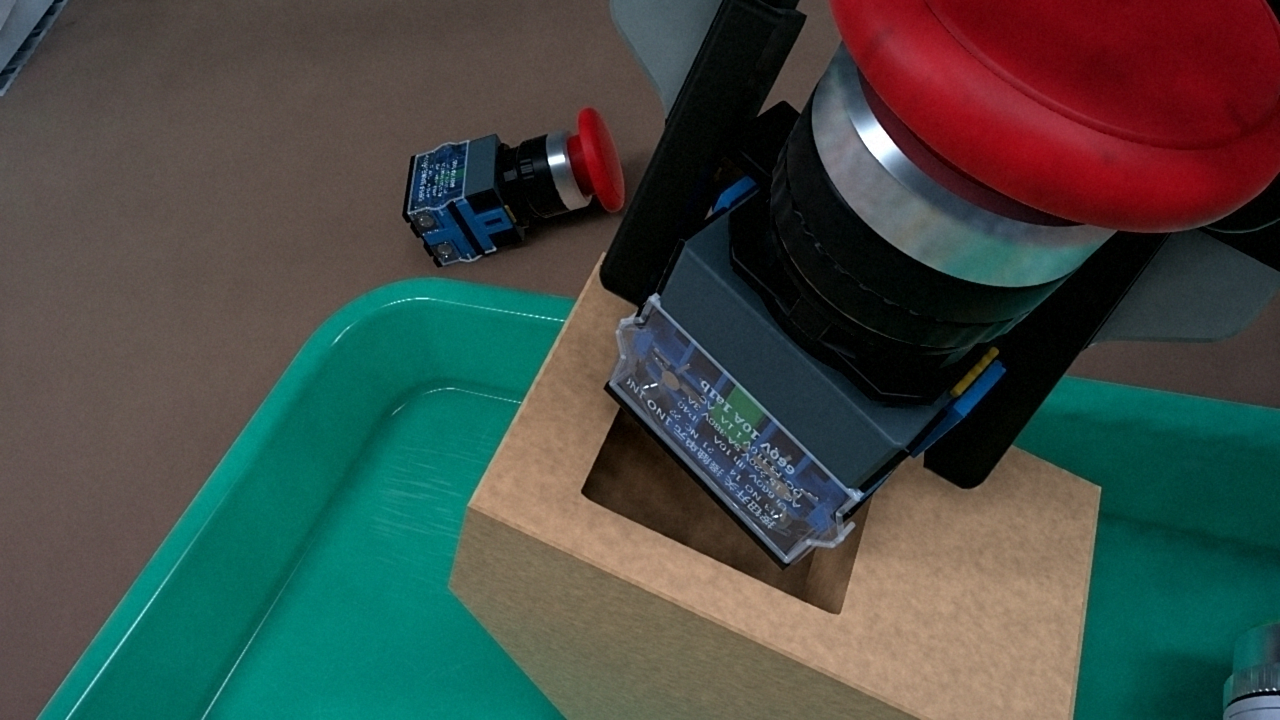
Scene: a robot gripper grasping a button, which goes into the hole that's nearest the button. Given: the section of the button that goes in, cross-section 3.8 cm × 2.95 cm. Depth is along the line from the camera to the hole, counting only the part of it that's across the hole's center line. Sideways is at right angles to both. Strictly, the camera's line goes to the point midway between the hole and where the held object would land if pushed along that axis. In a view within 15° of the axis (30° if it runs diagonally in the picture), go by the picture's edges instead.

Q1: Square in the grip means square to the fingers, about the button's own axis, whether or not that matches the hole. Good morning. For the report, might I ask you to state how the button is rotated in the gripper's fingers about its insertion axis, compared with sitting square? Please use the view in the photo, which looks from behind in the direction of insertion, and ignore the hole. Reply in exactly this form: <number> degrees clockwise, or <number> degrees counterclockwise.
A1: 16 degrees clockwise

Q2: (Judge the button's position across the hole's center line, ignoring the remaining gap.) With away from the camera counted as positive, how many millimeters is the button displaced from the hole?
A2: 5 mm

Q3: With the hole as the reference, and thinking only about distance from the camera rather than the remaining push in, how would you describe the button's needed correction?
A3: Closer to the camera

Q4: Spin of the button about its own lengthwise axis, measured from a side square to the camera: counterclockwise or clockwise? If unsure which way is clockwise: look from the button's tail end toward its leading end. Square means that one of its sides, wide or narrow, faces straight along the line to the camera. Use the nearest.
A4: clockwise

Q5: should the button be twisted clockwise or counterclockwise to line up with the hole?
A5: counterclockwise

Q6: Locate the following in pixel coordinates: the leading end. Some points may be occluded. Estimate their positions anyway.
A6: [755, 418]

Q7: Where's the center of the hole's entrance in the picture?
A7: [742, 464]

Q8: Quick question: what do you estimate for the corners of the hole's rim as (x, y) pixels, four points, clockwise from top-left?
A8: [656, 327], [888, 436], [839, 618], [578, 495]

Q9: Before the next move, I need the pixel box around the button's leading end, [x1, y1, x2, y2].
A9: [602, 286, 900, 571]

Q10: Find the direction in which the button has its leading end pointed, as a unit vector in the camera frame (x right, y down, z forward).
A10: [-0.23, 0.48, 0.84]

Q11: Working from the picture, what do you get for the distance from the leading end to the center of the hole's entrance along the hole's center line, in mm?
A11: 4 mm

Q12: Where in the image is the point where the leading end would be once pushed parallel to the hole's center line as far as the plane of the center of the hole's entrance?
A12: [746, 430]

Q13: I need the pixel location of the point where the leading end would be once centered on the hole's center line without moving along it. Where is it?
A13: [752, 452]
